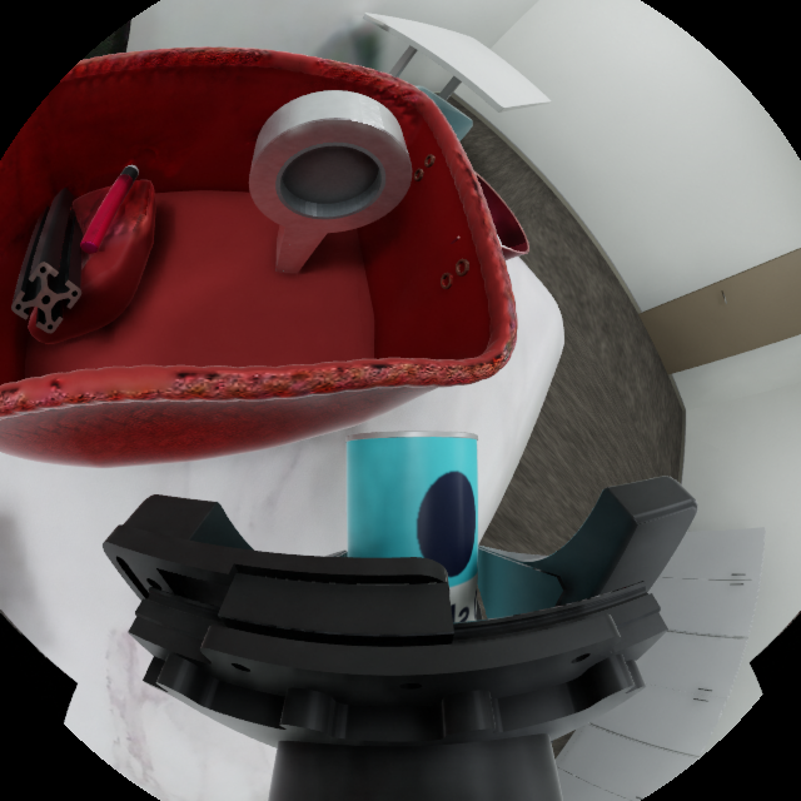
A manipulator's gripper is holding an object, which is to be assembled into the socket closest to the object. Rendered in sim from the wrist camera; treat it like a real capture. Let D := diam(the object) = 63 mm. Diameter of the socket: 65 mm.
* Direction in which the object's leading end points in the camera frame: [-0.01, -0.98, 0.20]
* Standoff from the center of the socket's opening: 161 mm
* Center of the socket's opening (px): (330, 184)
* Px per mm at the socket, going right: 1.6

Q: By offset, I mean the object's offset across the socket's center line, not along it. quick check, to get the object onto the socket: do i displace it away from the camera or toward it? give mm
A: toward the camera, 5 mm

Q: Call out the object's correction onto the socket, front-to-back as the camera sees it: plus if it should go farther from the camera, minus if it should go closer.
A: -5 mm
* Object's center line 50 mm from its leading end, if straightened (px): (426, 538)

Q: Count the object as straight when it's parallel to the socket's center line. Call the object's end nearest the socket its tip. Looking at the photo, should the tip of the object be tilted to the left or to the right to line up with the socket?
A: To the left.

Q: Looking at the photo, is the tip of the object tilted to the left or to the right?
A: To the right.
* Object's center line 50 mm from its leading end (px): (412, 541)
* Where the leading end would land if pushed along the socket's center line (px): (372, 185)

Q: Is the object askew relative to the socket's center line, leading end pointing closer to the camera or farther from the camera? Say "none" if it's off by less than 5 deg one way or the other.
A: none

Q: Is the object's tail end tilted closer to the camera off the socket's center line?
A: Yes
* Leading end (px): (411, 437)

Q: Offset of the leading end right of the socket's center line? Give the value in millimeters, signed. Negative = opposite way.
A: 26
